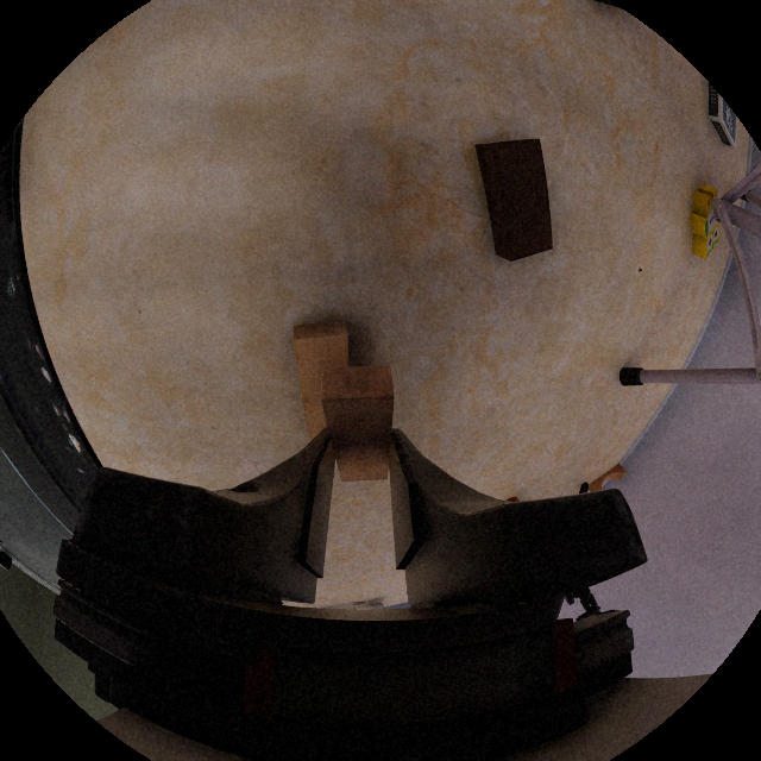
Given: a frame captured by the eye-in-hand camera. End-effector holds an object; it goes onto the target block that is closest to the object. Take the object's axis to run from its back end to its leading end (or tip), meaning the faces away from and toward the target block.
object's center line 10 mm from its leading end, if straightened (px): x=365, y=437
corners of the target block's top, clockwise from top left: x=291, y=338, x=348, y=332, x=353, y=446, x=310, y=452
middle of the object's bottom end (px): x=360, y=421
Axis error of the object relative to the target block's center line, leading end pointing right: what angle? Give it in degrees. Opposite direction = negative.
11
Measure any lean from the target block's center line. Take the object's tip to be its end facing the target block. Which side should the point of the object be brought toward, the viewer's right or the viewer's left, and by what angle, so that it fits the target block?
The viewer's left, 11°
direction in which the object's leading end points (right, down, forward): [-0.07, -0.76, 0.64]
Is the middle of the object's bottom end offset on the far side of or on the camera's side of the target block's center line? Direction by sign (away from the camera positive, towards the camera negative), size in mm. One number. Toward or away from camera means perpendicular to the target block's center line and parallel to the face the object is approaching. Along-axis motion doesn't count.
-2
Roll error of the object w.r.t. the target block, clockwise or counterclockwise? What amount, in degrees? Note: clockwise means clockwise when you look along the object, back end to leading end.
3 degrees counterclockwise
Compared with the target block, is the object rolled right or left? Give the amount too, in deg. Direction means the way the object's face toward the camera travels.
3 degrees left
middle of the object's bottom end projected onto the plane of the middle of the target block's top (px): x=352, y=392
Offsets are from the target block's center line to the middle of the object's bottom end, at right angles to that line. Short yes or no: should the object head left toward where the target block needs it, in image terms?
Yes
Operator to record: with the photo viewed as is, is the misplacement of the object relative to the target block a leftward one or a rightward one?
Rightward
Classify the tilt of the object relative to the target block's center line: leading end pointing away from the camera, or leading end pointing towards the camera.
towards
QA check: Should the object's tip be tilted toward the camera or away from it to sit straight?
The tip should be tilted 12° away from the camera.
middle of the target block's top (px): x=326, y=400
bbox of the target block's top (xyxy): [291, 332, 353, 452]
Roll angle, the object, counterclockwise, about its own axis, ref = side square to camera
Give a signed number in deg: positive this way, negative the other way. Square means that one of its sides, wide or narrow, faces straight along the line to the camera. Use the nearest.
1
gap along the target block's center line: 22 mm
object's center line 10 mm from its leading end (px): x=361, y=440
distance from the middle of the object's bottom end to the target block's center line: 14 mm
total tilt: 17 degrees
